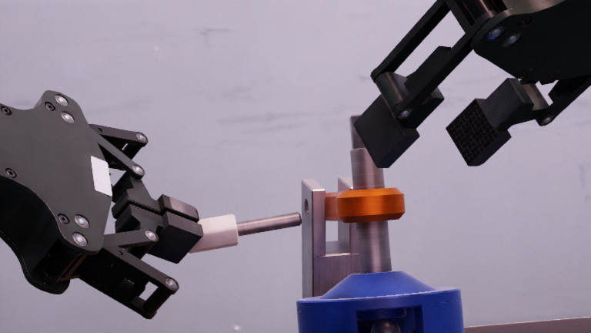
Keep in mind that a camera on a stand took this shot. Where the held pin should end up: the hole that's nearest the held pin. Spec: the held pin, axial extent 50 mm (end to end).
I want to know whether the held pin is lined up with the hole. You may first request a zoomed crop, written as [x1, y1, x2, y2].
[230, 170, 330, 270]
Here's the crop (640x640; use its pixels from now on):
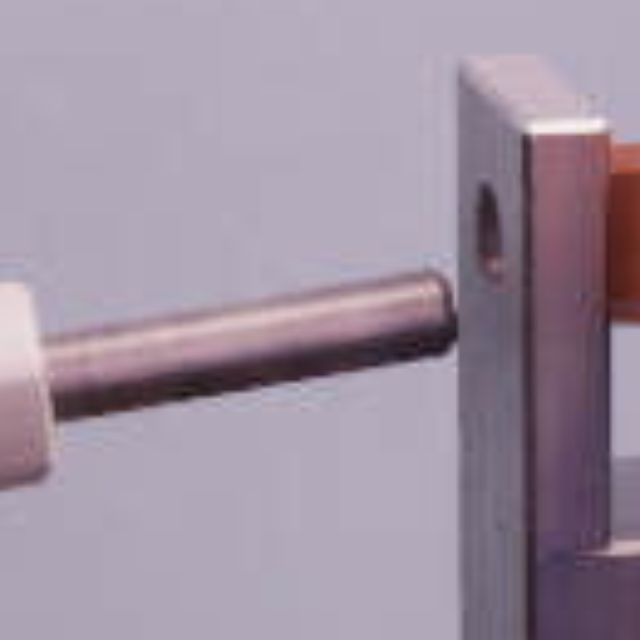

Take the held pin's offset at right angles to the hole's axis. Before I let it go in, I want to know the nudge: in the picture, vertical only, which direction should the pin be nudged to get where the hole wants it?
Up

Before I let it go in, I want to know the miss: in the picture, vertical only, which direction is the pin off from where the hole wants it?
Down

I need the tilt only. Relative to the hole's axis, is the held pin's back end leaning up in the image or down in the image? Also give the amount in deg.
Down, 6°

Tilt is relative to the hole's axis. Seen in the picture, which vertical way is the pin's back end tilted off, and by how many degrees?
Down, 6°

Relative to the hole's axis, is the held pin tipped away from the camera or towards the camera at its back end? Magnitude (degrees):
Away, 5°

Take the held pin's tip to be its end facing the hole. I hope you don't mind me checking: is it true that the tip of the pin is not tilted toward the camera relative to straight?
No
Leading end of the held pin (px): [452, 309]
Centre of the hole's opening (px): [491, 237]
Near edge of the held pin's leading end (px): [457, 309]
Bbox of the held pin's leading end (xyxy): [443, 264, 461, 353]
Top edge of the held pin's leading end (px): [444, 264]
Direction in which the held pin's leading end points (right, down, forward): [0.98, -0.16, 0.12]
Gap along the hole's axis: 3 mm
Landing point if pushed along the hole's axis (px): [492, 306]
